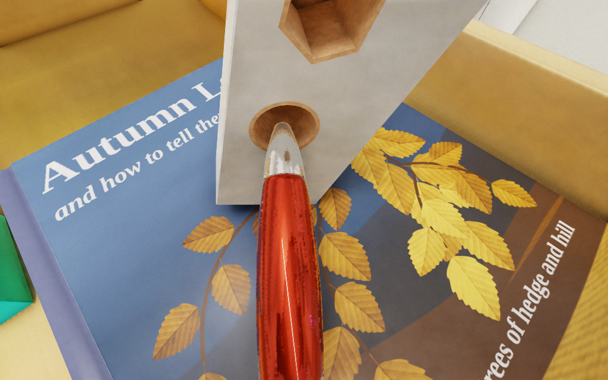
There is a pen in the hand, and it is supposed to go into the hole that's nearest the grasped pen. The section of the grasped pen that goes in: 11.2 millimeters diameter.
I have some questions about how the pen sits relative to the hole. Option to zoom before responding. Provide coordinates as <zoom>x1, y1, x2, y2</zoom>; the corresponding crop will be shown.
<zoom>160, 20, 420, 280</zoom>
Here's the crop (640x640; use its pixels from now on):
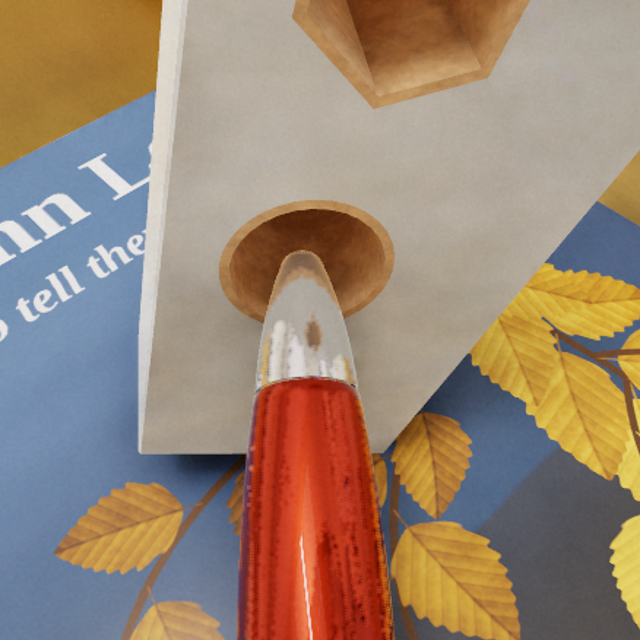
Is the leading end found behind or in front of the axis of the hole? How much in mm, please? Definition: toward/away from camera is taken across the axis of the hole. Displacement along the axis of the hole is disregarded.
2.7 mm in front
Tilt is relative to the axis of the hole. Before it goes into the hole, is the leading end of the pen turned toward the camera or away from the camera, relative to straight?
toward
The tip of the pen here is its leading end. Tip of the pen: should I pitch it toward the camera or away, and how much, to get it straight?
Away, 11°
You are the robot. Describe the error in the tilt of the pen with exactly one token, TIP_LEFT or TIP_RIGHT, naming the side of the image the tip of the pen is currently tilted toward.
TIP_RIGHT
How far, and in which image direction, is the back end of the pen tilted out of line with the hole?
7° to the left
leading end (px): (301, 259)
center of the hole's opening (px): (308, 272)
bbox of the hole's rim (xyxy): [229, 209, 384, 322]
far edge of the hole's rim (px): (317, 321)
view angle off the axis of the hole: 47 degrees
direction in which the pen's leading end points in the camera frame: [-0.06, -0.95, 0.30]
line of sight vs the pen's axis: 57 degrees
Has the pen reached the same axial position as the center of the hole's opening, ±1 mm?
yes
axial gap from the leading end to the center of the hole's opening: 0.6 mm
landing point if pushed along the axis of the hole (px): (301, 255)
